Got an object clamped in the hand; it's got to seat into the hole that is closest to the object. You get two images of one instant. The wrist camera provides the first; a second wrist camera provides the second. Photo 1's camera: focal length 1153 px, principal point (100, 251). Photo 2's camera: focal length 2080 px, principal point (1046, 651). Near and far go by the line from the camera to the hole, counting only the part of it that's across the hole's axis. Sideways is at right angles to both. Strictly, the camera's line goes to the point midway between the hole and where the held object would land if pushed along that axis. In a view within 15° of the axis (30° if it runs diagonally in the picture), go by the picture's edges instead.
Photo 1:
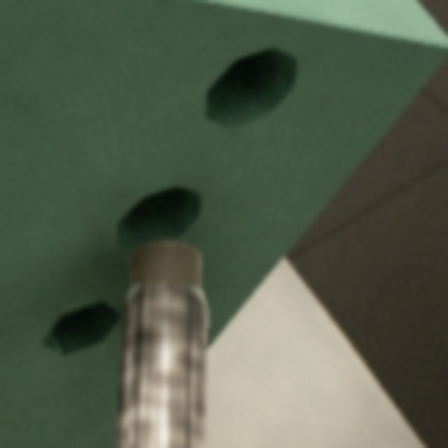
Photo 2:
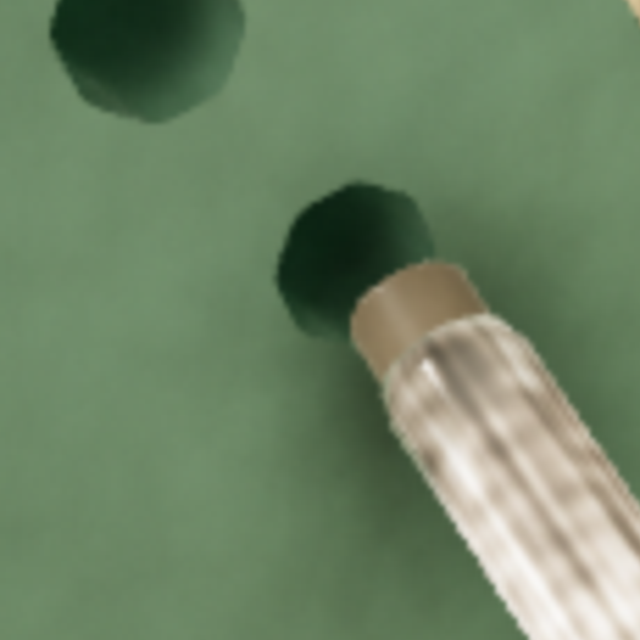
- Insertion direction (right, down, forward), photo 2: [-0.68, -0.47, 0.57]
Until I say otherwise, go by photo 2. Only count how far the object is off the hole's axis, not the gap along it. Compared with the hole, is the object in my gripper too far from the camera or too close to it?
It's too far from the camera.
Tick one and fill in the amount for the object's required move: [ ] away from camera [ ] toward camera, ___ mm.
Toward camera, 2 mm
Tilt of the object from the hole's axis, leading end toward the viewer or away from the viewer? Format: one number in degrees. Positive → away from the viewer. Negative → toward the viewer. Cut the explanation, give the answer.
-23
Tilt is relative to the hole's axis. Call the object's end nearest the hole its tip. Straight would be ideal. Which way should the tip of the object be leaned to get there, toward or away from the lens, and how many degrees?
Away from the lens, 23°
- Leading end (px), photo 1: (165, 247)
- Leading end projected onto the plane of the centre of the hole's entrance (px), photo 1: (155, 229)
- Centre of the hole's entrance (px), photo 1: (159, 219)
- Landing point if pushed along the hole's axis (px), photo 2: (378, 277)
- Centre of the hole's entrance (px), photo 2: (357, 265)
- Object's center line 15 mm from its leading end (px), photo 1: (162, 367)
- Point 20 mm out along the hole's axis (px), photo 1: (233, 351)
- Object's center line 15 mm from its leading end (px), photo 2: (516, 469)
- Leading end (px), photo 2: (399, 293)
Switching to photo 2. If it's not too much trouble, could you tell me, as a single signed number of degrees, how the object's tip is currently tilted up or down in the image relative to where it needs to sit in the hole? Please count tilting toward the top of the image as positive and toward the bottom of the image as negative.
+18°
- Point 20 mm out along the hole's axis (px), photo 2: (517, 384)
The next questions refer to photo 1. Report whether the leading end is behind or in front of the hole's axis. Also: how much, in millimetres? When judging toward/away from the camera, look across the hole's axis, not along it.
2 mm behind
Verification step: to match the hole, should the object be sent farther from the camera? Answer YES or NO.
NO
